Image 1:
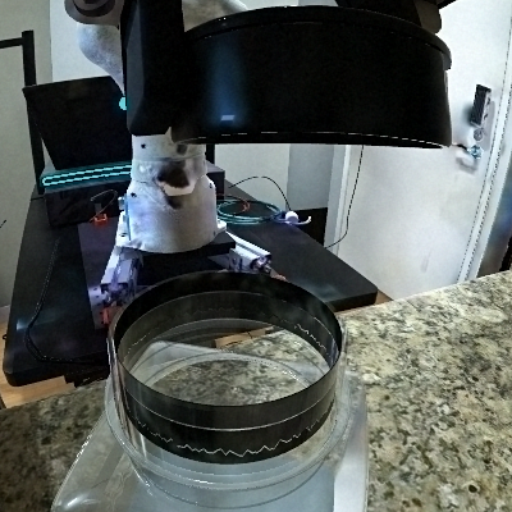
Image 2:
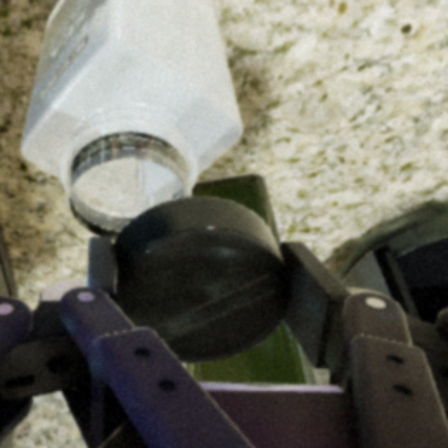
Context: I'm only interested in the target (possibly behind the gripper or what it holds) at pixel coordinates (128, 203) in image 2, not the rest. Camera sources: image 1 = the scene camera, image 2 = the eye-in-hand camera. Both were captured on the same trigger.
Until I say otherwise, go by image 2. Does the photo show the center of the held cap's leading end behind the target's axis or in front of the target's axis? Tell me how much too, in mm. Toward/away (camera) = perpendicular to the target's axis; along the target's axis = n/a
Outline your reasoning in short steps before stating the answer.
Image 2: leading end at [191, 264], target at [128, 203]
Image 1: leading end at [311, 139], target at [228, 323]
Let g be the gap along the axis, d the offset away from image 2's camera, and s the offset to the right in image 2
s ≈ 21.2 mm
In image 2 it looks 20.0 mm out along the axis: 0.72 g + 0.69 d - 0.05 s = 20.0
In image 1 it looks 37.0 mm out along the axis: 0.83 g - 0.49 d + 0.27 s = 37.0
Solving: g = 34.5 mm, d = -5.4 mm
Final answer: In front, 5.4 mm

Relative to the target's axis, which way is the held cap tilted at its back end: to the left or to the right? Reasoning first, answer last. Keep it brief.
Leading end at [191, 264]
10 mm back along its center line: [195, 285]
If it were straight, that would be at [193, 289]
The difference has a component of 1.4 px to the right
At about 3.22 px/mm, that's 1.4 / 3.22 = 0.4 mm
Its back end leans asin(0.4 / 10) = 2° that way, so its leading end points to the left
Final answer: Right

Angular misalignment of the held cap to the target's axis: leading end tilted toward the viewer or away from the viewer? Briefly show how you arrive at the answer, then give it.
Leading end at [191, 264]
10 mm back along its center line: [195, 285]
If it were straight, that would be at [193, 289]
The difference has a component of 3.6 px toward the viewer
At about 1.83 px/mm, that's 3.6 / 1.83 = 2.0 mm
Its back end leans asin(2.0 / 10) = 12° that way, so its leading end points away from the viewer
Final answer: Away
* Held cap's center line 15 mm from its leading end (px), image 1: [310, 68]
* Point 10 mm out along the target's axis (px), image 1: [228, 279]
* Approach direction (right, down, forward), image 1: [-0.03, 0.78, 0.62]
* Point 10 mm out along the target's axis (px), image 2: [128, 222]
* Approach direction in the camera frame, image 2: [0.05, -0.73, 0.68]
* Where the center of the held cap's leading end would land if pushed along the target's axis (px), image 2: [183, 190]
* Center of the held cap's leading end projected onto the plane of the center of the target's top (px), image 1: [296, 288]

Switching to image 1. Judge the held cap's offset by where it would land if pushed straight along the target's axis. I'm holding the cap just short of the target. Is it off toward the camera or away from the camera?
It's off away from the camera.
